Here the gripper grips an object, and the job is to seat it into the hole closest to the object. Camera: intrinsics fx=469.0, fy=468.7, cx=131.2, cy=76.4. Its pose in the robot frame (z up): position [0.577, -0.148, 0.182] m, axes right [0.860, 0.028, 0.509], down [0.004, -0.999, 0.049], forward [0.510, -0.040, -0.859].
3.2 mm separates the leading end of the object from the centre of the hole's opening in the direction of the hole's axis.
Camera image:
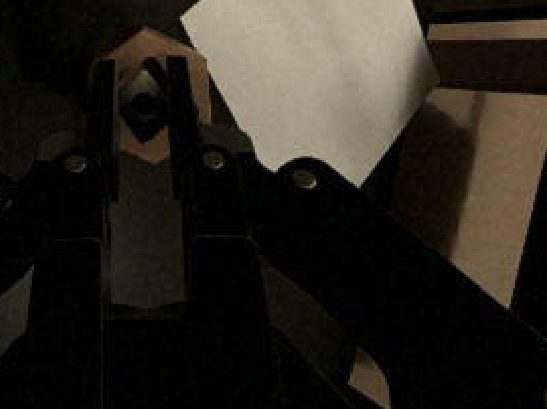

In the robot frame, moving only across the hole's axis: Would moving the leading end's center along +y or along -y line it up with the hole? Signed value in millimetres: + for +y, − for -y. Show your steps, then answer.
Move right ≈ 2.0 mm, along [0.85, 0.02, 0.53]
Move toward the bottom of the picture ≈ -0.5 mm, along [0.08, -0.99, -0.09]
y: 2.0 × 0.02 + -0.5 × -0.99 = 0.5 mm
So: 0.5
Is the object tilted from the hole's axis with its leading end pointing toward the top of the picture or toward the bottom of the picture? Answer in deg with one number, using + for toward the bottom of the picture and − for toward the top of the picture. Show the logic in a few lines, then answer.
Leading end at [143, 102]
10 mm back along its center line: [142, 105]
If it were straight, that would be at [143, 108]
The difference has a component of 3.7 px toward the top of the picture
At about 3.15 px/mm, that's 3.7 / 3.15 = 1.2 mm
Its tail end leans asin(1.2 / 10) = 7° that way, so its leading end points toward the bottom of the picture
So: 7
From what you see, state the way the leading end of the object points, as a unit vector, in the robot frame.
[0.54, 0.00, -0.84]
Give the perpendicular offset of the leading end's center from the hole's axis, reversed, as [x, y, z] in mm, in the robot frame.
[1.6, 0.5, 1.1]
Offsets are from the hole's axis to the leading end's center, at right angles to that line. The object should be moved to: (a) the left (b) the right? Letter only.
b
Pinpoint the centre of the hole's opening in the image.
[149, 98]
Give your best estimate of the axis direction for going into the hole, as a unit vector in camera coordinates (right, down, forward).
[0.03, -0.16, 0.99]
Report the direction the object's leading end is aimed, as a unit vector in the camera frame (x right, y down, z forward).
[0.03, -0.04, 1.00]
